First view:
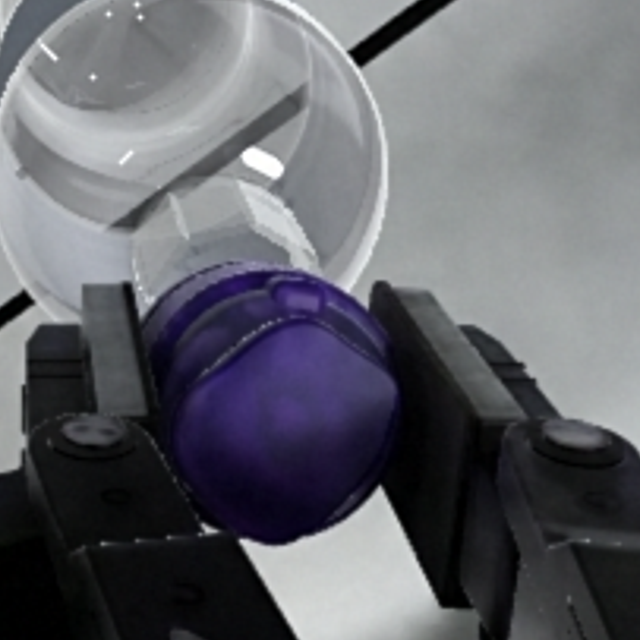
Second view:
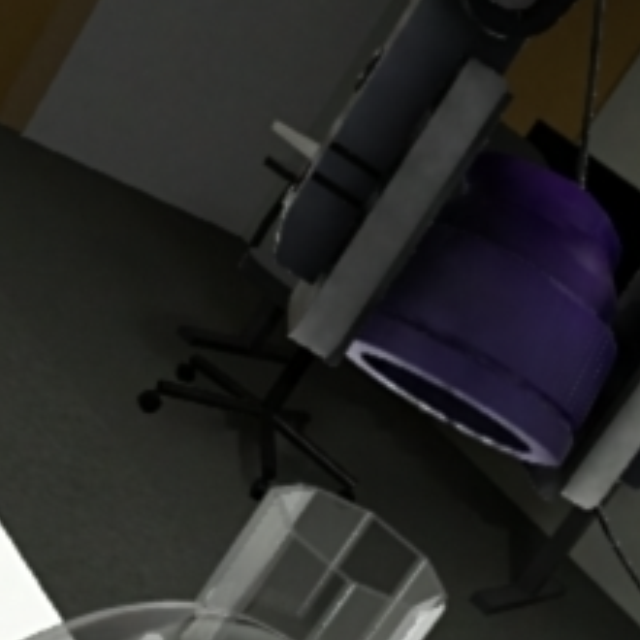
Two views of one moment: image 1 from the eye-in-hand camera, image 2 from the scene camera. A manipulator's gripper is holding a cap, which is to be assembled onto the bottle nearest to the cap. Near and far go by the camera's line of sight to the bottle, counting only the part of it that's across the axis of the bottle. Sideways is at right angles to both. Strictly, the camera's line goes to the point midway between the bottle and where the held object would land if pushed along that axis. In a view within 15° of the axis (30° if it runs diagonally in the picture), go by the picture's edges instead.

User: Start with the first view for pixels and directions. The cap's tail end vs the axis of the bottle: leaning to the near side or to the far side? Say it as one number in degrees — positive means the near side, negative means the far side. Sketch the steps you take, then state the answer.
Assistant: Leading end at (247, 386)
20 mm back along its center line: (278, 415)
If it were straight, that would be at (278, 471)
The difference has a component of 48.3 px to the near side
At about 7.78 px/mm, that's 48.3 / 7.78 = 6.2 mm
Its tail end leans asin(6.2 / 20) = 18° that way, so its leading end points to the far side
Answer: +18
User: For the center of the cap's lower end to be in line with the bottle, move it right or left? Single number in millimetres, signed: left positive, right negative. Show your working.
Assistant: Leading end at (247, 386), bottle at (234, 308)
Gap along the axis ≈ 21.5 mm
Pushed straight on, it lands at (221, 314)
Its miss has a component of 14.1 px left
Scale that way ≈ 7.09 px/mm
Offset = 14.1 / 7.09 = 2.0 mm
Answer: -2.0
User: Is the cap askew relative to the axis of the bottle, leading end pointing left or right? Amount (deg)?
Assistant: 6° left
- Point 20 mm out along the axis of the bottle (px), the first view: (260, 375)
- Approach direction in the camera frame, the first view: [-0.01, -0.33, 0.94]
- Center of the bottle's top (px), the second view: (361, 544)
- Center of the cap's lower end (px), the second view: (445, 405)
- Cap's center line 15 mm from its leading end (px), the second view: (504, 301)
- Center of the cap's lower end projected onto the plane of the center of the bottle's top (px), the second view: (349, 540)
